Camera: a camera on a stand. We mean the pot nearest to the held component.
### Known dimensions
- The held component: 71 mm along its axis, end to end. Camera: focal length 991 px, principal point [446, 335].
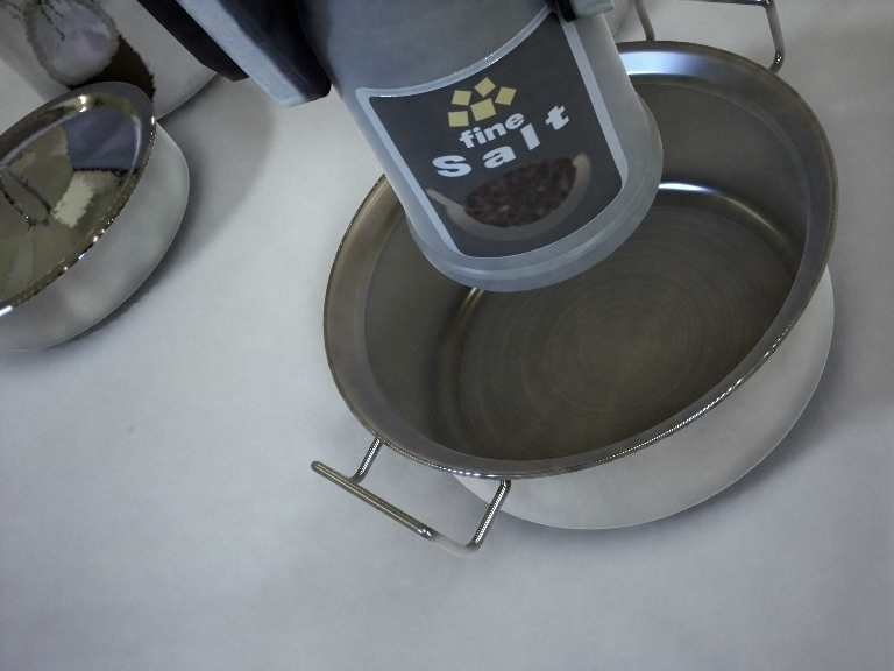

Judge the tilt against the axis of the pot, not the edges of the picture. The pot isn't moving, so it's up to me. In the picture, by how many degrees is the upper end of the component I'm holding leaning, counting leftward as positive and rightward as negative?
-3°
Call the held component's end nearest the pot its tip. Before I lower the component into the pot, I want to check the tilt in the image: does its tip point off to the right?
No
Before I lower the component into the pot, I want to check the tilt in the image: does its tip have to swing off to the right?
Yes
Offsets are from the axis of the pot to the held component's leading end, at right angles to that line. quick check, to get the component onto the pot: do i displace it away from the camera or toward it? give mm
away from the camera, 4.9 mm
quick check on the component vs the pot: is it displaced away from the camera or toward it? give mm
toward the camera, 4.9 mm
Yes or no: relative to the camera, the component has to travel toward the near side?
No
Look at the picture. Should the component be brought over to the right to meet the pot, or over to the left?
left
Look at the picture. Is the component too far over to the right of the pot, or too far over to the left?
right
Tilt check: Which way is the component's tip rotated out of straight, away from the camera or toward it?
The tip is rotated 5° away from the camera.
